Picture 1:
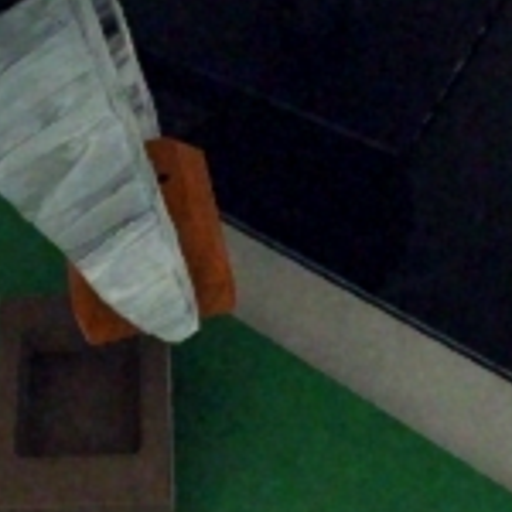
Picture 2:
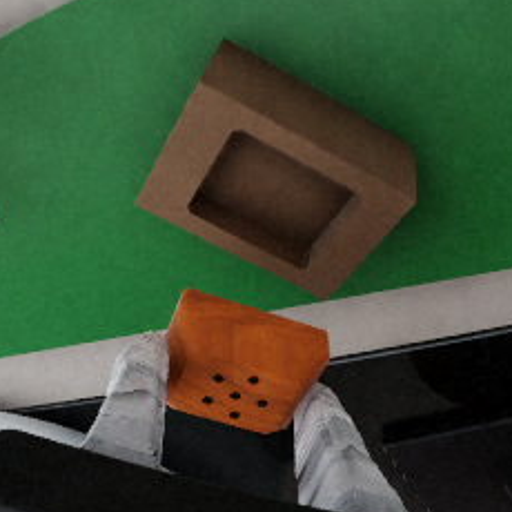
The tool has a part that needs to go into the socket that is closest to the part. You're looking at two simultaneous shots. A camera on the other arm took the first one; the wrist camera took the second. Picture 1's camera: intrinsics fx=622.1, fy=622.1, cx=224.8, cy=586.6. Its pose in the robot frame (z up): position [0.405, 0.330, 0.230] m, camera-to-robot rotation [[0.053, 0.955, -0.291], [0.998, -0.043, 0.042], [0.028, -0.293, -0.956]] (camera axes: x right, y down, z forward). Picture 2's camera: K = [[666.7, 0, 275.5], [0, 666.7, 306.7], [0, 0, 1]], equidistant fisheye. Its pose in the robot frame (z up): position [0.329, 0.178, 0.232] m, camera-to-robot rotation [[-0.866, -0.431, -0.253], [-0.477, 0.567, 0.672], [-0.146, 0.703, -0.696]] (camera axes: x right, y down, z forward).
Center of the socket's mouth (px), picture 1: x=79, y=389
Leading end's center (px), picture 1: x=152, y=266
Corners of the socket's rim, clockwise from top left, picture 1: x=20, y=328, x=139, y=325, x=142, y=454, x=13, y=458
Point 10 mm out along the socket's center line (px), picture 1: x=72, y=368
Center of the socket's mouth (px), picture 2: x=272, y=204
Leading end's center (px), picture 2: x=238, y=349
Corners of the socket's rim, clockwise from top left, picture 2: x=235, y=126, x=366, y=199, x=304, y=272, x=184, y=210
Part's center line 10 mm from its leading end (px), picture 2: x=236, y=372
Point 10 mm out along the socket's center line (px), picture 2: x=267, y=224
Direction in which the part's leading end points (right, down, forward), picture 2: [0.00, -0.63, 0.78]
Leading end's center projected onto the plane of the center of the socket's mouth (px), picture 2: x=259, y=265
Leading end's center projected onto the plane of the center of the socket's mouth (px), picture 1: x=162, y=363

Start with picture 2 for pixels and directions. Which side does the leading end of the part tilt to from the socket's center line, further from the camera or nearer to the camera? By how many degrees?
8 deg further

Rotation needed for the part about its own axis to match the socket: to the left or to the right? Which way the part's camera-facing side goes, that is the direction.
Right

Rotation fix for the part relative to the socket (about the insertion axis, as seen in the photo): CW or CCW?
CW

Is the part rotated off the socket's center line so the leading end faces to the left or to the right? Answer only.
Left

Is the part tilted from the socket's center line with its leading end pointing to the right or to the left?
Left

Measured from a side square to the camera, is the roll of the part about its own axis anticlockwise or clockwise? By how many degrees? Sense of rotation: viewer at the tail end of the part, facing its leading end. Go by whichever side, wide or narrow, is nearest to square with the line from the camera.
17 deg clockwise

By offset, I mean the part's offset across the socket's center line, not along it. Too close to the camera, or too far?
Too far.

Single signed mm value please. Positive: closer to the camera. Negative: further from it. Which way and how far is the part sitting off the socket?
-26.4

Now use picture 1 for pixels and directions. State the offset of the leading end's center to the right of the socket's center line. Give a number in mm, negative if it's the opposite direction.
26.2

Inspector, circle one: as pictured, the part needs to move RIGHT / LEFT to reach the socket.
Left
